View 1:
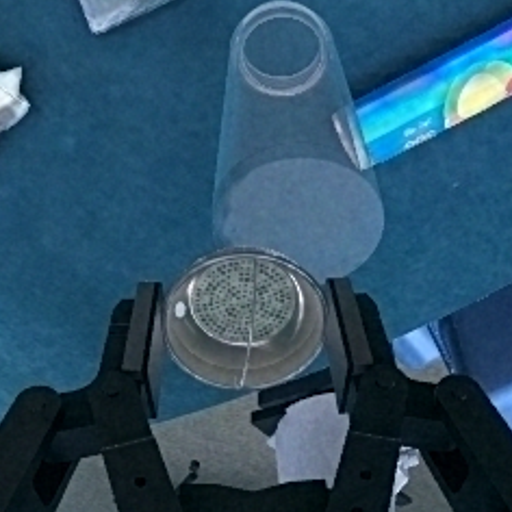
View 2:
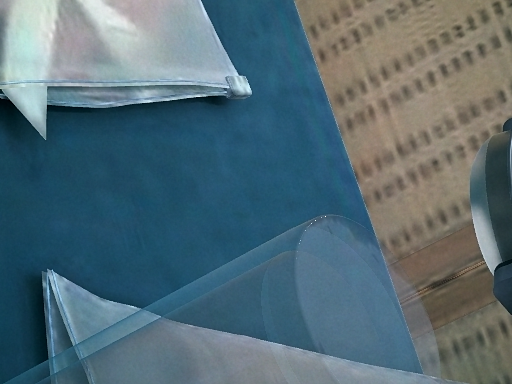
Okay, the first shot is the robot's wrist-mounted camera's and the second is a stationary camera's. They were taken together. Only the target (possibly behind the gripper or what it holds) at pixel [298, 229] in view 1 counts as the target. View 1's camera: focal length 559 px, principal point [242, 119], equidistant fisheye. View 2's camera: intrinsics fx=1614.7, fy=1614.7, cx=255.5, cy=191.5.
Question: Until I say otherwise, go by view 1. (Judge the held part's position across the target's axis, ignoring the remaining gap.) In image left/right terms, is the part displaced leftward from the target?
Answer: Yes
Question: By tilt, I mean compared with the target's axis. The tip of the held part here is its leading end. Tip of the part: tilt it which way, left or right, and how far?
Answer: 4° to the right
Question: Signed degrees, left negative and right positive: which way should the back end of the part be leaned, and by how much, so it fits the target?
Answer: -4°
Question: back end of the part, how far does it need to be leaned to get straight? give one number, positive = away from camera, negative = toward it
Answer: +16°
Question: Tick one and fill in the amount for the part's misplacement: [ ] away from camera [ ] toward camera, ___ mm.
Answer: Toward camera, 4 mm
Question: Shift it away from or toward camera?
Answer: Away
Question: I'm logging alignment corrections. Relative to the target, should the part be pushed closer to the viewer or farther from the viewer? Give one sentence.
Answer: It should be pushed farther from the viewer.
